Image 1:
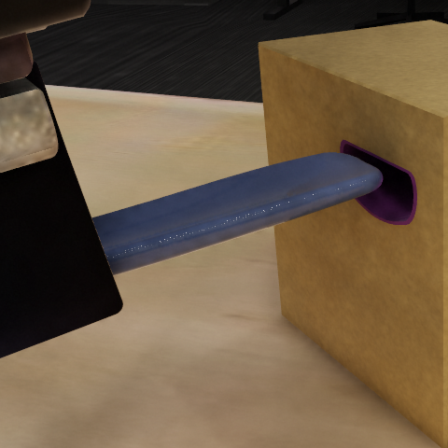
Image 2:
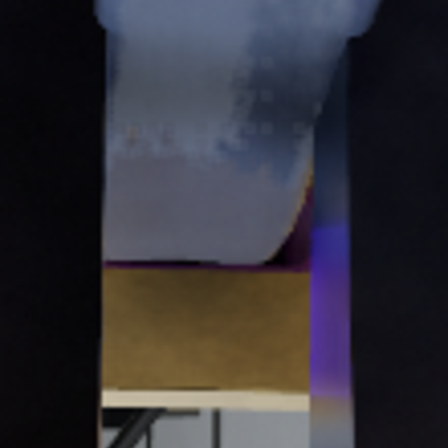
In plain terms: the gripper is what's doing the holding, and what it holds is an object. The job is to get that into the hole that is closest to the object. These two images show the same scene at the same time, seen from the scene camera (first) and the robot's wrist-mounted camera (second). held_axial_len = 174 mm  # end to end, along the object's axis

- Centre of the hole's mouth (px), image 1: (376, 187)
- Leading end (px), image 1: (370, 168)
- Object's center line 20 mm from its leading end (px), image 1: (266, 201)
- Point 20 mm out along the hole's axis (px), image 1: (273, 209)
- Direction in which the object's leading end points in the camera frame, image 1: [0.84, -0.35, 0.42]
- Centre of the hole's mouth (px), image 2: (190, 208)
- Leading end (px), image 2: (178, 247)
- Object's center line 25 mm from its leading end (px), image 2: (191, 181)
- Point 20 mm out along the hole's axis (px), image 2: (197, 174)
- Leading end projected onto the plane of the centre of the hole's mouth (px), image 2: (178, 250)
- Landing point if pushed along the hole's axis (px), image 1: (379, 166)
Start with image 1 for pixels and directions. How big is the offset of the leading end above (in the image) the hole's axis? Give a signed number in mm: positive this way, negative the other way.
+3
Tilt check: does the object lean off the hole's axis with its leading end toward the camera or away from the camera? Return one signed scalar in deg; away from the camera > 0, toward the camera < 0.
-3
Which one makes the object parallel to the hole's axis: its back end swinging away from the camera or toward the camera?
Toward
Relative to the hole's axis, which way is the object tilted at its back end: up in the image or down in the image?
Down
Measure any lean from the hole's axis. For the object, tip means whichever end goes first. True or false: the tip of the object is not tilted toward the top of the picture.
False
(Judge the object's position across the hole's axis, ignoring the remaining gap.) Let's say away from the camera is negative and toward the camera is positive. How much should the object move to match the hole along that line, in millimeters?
-2 mm
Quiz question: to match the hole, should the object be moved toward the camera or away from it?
Away from it
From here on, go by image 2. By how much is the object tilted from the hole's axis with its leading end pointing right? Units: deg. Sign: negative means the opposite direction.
-1
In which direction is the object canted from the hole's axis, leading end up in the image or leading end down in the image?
Down
